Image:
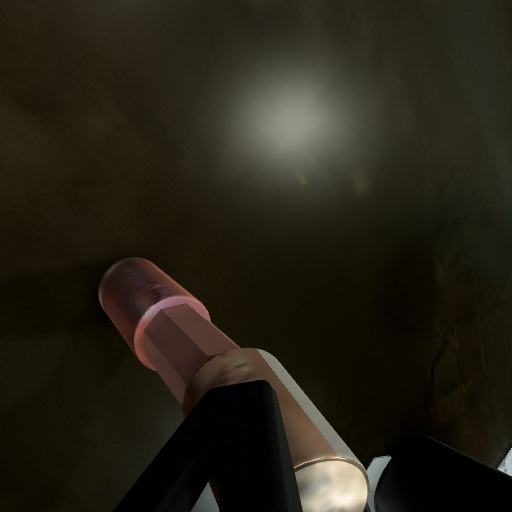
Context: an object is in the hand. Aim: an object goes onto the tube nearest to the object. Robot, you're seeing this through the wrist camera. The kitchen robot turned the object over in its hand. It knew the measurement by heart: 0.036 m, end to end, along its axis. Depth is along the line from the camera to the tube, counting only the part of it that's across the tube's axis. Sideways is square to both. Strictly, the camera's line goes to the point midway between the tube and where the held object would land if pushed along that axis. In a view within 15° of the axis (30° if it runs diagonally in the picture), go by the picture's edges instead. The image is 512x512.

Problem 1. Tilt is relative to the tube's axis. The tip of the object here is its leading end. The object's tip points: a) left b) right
b
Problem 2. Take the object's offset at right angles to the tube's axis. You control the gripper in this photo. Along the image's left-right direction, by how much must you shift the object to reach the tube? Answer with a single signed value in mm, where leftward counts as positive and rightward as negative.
+0.7 mm
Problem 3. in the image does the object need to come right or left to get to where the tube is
left
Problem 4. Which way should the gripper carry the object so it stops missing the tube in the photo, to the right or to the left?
It should carry it to the left.
